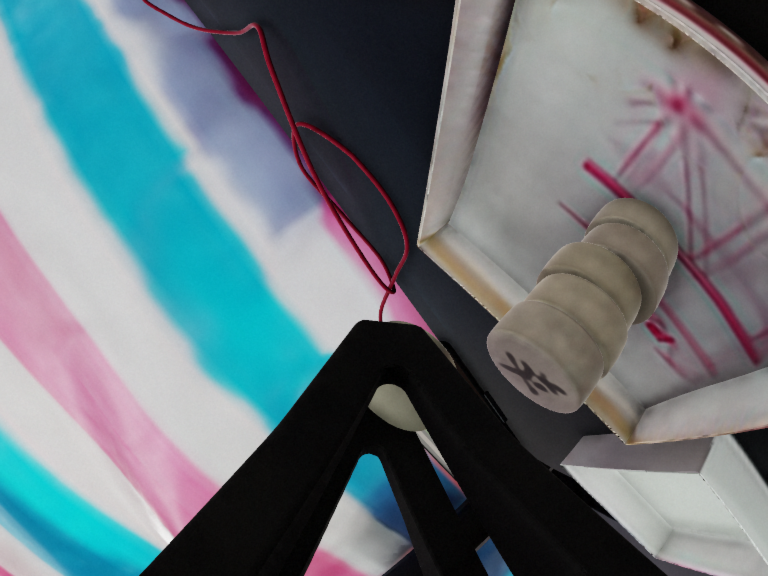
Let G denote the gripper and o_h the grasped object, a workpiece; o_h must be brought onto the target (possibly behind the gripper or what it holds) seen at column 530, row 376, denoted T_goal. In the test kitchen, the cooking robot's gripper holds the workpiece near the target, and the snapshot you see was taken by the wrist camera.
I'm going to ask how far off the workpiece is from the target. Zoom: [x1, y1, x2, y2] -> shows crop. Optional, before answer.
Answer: [290, 226, 640, 576]
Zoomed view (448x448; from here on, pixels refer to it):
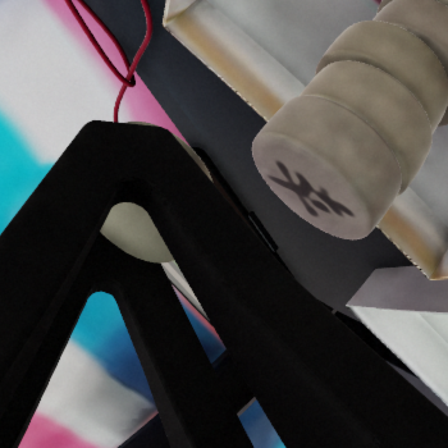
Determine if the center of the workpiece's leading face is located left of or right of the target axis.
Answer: Left
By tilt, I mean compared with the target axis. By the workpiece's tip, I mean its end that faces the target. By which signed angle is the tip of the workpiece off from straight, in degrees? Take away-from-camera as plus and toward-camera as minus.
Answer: +27°
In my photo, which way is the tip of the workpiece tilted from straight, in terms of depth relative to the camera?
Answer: Away from the camera
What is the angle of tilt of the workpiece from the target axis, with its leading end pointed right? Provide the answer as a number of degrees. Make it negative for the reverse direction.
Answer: -4
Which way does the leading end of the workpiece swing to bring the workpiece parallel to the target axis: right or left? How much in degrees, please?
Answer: Right, 4 degrees
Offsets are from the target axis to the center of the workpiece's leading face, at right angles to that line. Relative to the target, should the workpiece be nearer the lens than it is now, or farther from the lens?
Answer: Nearer
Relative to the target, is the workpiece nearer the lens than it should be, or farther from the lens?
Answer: Farther
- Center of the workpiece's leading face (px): (158, 178)
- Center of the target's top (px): (307, 192)
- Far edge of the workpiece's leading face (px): (137, 210)
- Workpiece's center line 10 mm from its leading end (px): (127, 208)
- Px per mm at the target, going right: 5.7
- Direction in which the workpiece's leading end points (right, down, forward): [0.60, -0.42, 0.68]
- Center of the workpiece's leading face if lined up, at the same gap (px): (257, 249)
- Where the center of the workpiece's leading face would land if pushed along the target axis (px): (204, 133)
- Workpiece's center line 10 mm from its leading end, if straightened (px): (121, 214)
